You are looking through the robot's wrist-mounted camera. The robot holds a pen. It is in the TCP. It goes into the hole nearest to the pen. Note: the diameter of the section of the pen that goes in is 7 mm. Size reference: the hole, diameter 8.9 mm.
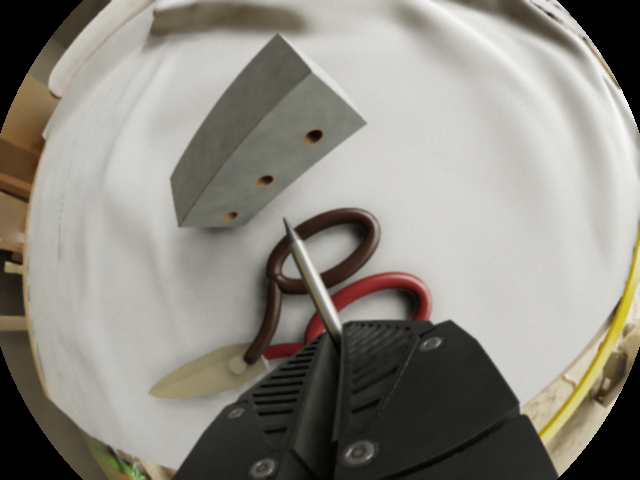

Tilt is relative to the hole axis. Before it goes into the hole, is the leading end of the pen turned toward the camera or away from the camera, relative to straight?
away
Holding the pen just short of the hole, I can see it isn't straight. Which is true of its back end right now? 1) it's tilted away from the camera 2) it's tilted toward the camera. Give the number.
2
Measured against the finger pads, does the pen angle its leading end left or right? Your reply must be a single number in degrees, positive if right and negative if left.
0
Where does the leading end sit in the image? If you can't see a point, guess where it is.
[283, 216]
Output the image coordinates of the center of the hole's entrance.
[264, 181]
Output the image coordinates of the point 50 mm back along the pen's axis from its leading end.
[331, 320]
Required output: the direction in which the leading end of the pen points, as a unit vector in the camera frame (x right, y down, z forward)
[-0.42, -0.87, 0.26]
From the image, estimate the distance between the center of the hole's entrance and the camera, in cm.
11.6 cm
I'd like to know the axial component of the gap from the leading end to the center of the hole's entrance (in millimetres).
21.4 mm
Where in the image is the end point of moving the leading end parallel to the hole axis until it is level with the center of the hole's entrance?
[268, 179]
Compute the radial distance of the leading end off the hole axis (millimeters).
1.9 mm
